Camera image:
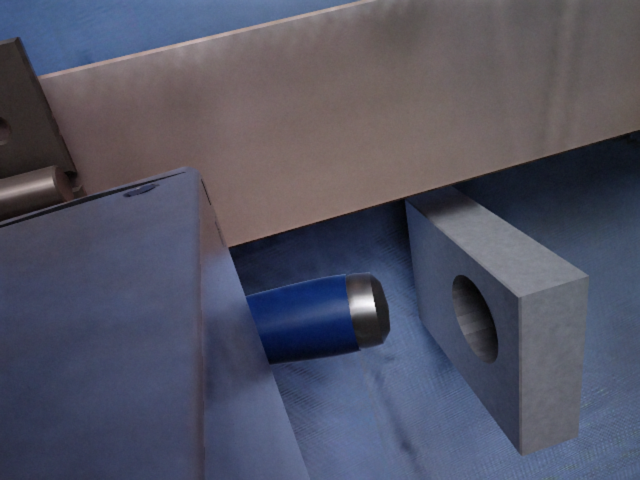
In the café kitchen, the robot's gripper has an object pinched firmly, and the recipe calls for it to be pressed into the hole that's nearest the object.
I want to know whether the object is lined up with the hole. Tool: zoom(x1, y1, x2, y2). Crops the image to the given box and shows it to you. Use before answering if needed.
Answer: zoom(190, 30, 570, 410)
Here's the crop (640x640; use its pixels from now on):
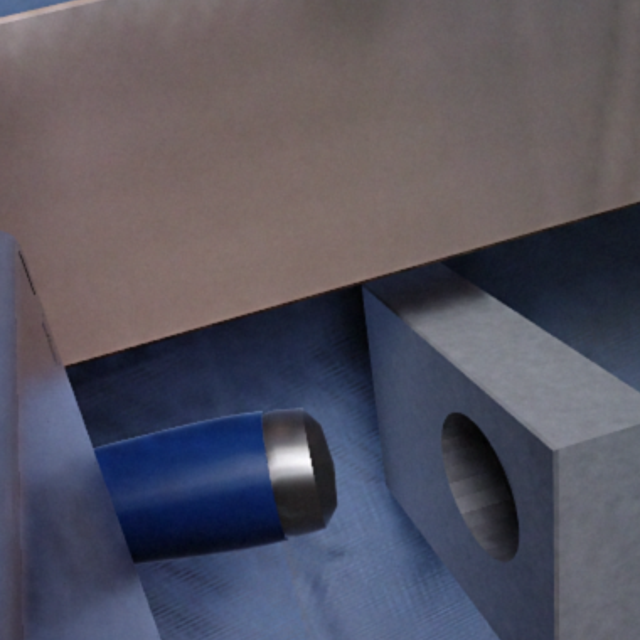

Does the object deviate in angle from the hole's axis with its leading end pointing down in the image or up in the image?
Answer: down

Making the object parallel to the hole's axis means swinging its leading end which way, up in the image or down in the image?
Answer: up

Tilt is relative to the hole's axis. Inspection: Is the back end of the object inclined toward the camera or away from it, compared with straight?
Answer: The back end is inclined 13° away from the camera.

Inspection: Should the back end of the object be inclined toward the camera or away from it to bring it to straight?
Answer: The back end should be inclined 13° toward the camera.

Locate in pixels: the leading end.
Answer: (334, 463)

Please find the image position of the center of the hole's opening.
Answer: (477, 486)

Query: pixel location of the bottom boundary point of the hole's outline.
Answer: (504, 562)

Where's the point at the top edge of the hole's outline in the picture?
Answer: (450, 413)

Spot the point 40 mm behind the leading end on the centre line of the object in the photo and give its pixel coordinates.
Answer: (142, 499)

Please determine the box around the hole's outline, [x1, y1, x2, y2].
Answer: [441, 412, 519, 561]

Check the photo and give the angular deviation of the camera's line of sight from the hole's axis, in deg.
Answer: 69°

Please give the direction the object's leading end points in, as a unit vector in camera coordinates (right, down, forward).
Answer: [0.97, -0.20, -0.12]

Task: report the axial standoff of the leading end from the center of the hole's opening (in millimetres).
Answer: 28 mm

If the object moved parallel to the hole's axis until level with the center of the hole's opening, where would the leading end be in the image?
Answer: (461, 426)
